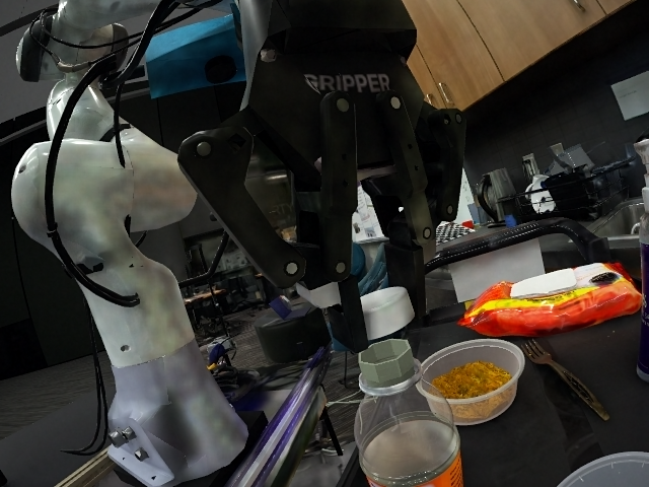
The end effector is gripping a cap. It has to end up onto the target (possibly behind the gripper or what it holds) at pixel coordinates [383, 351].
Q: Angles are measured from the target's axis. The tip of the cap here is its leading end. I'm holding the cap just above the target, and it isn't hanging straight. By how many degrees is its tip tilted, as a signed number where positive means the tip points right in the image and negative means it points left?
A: 4°

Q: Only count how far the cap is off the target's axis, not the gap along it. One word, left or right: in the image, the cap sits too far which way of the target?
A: right

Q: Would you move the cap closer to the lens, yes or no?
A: No
